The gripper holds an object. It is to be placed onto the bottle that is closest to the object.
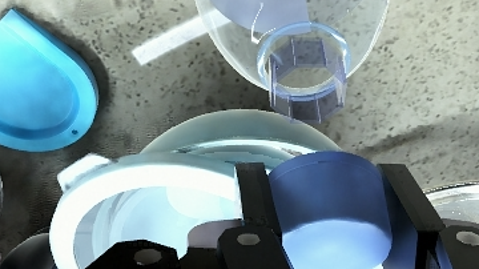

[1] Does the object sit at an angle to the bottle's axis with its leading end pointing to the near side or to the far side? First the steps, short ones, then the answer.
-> If it were straight, the object would be seen about 45° from end-on
It's seen about 55° from end-on
Its back end leans 55 - 45 = 10° to the far side, so its leading end points to the near side
Answer: near side

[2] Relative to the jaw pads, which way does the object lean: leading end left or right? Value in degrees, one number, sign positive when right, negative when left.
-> 1

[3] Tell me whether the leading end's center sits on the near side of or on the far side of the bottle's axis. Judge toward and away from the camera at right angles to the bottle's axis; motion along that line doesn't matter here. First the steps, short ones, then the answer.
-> Leading end at (321, 188), bottle at (308, 94)
Gap along the axis ≈ 47.7 mm
Pushed straight on, it lands at (305, 77)
Its miss has a component of 17.6 px to the near side
Scale that way ≈ 2.64 px/mm
Offset = 17.6 / 2.64 = 6.7 mm
Answer: near side

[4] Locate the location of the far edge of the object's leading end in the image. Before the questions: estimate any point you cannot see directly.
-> (326, 220)

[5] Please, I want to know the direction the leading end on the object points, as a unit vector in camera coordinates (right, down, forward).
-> [-0.02, -0.77, 0.63]

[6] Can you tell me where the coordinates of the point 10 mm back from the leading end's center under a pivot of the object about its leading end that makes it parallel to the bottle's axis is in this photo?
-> (325, 217)

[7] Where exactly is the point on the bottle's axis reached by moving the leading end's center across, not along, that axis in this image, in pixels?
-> (324, 206)
